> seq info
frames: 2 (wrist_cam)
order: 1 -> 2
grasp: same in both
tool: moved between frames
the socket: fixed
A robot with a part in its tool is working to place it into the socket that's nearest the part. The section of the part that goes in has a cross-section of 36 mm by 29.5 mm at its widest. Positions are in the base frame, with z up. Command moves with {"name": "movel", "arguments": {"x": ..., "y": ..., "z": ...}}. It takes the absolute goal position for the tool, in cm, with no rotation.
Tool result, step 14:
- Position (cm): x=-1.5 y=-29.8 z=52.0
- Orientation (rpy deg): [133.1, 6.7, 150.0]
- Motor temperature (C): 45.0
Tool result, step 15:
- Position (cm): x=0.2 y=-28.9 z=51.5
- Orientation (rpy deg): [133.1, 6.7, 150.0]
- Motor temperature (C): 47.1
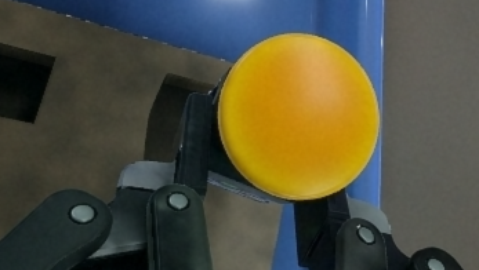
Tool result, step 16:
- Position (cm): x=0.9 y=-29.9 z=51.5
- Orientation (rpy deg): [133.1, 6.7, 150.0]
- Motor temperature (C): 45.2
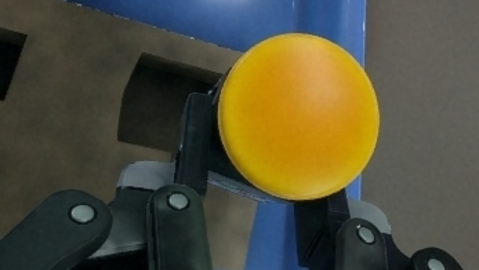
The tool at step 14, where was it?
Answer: x=-1.5 y=-29.8 z=52.0
